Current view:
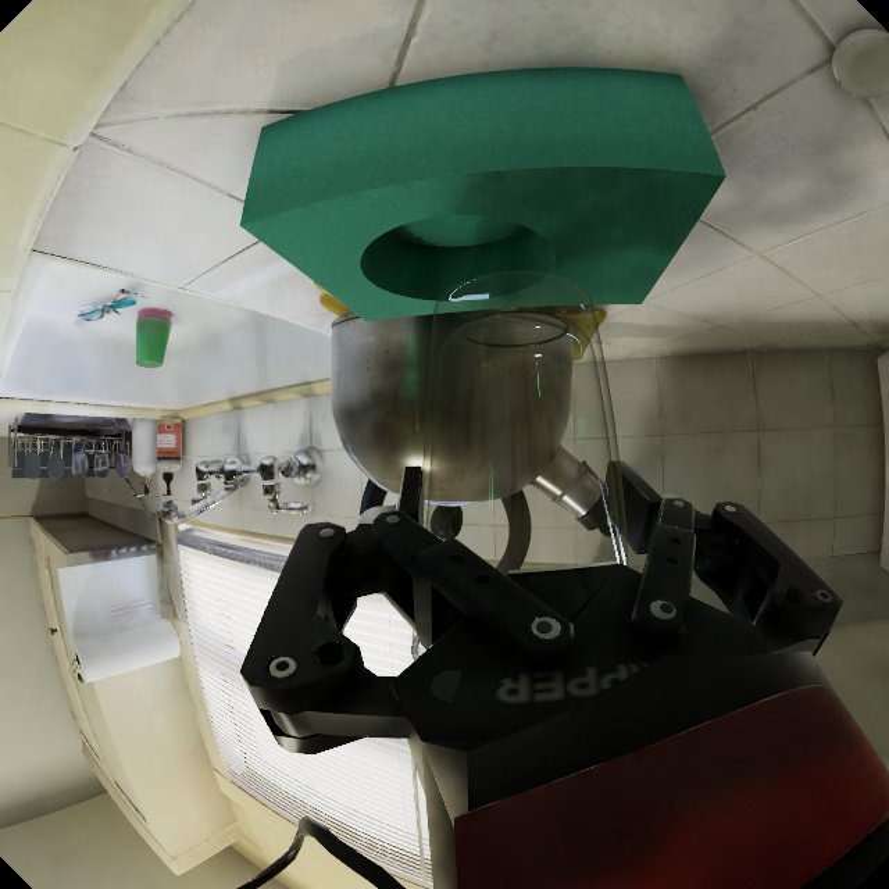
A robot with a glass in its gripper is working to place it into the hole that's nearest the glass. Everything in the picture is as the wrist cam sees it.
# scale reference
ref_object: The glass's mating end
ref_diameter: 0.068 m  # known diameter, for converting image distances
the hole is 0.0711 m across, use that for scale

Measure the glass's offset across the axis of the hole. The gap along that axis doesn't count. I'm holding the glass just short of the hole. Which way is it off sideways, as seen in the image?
Right.
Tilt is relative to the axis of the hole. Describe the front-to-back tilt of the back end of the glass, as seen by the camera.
Leaning toward the camera
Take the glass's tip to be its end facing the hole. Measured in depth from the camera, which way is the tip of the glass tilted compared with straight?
Away from the camera
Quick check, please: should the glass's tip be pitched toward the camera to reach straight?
Yes
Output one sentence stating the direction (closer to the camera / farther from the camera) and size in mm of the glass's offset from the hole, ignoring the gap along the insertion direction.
The glass is 19.2 mm farther from the camera.
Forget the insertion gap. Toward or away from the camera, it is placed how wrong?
Too far away from the camera
